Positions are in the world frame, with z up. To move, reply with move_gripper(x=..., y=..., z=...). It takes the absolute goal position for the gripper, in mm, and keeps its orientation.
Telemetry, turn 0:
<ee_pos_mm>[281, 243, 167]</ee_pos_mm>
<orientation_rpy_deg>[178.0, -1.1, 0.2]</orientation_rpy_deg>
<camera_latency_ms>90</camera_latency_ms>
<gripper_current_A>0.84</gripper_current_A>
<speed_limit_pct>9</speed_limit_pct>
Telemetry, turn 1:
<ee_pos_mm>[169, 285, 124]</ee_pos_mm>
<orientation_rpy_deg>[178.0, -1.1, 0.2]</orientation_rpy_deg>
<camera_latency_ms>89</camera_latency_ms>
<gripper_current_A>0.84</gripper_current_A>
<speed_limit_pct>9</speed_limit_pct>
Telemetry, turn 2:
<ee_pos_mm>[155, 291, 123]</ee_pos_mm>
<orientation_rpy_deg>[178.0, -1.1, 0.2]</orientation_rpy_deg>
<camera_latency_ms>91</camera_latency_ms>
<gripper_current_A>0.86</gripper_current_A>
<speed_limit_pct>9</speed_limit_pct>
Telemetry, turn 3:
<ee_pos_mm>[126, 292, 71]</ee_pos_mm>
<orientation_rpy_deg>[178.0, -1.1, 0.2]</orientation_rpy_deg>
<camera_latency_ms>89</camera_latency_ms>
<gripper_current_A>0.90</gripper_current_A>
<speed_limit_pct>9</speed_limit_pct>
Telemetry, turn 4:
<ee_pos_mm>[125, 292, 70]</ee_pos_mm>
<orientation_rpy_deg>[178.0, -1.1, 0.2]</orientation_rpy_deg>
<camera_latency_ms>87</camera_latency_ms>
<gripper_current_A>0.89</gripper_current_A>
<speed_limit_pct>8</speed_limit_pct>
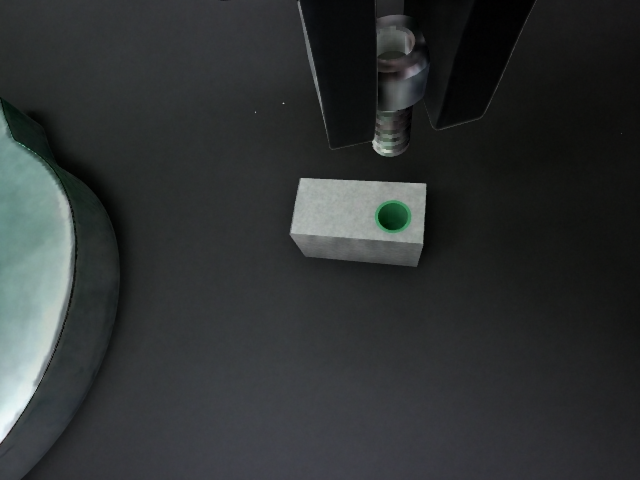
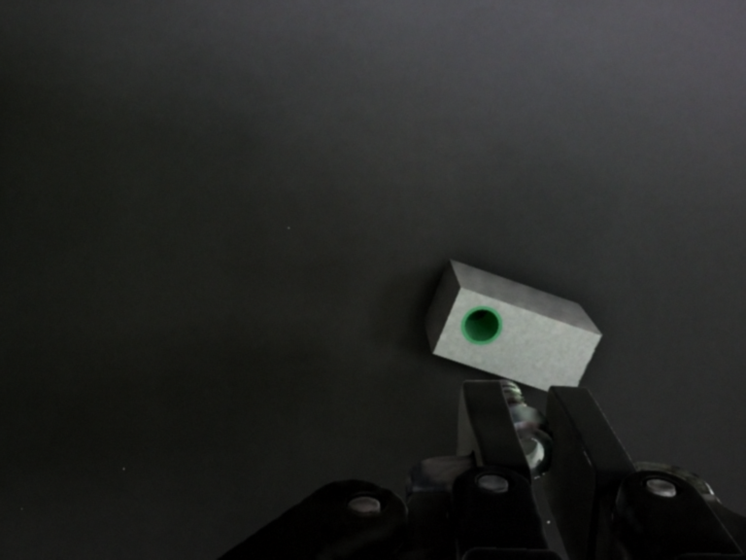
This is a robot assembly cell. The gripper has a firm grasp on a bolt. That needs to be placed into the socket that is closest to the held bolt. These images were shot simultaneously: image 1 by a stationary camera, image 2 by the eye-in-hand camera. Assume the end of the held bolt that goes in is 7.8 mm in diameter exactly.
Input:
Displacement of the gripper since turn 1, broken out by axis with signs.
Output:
[-44, 7, -54]
